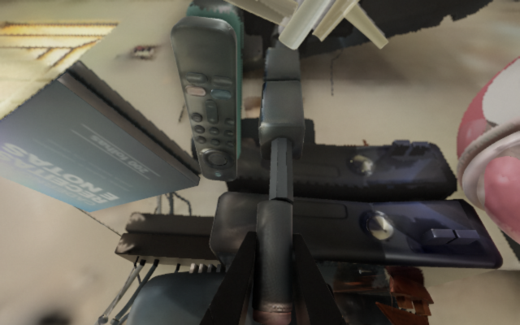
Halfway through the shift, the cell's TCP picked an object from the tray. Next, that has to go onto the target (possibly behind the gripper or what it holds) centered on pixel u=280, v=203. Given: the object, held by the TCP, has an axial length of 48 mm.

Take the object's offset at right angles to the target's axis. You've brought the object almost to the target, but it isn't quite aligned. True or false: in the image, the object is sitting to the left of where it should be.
True
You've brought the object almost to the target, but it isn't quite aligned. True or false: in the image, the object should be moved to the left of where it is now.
False
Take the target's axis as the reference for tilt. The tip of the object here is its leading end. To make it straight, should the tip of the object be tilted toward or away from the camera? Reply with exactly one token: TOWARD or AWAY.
AWAY
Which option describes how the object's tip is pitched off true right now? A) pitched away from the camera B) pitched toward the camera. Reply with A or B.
B
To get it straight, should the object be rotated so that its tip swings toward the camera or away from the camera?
Away from the camera
